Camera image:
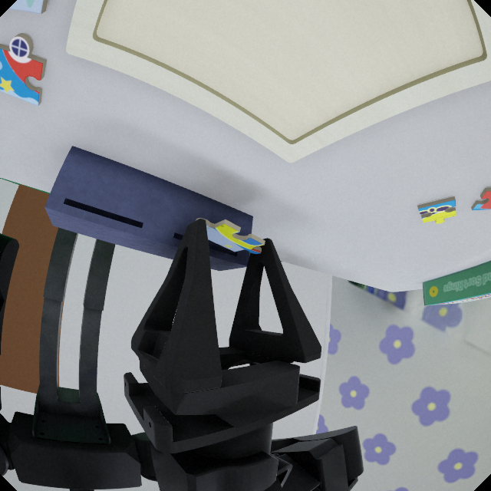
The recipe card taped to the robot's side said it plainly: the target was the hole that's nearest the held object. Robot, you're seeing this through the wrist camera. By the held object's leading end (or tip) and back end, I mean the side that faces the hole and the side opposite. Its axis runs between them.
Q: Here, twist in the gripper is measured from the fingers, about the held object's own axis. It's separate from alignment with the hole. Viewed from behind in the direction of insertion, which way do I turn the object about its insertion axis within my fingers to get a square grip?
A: Anticlockwise
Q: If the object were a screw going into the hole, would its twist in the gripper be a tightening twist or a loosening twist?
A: It would be a tightening twist of 11 degrees.
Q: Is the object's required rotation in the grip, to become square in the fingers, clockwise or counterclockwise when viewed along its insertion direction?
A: Counterclockwise
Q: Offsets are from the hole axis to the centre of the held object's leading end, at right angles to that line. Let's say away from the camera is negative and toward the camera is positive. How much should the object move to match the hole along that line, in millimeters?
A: +4 mm
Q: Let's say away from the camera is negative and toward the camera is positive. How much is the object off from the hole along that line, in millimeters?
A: -4 mm
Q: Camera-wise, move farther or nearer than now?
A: Nearer
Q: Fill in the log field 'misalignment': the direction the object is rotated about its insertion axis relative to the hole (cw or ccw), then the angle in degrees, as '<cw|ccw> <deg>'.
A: cw 7
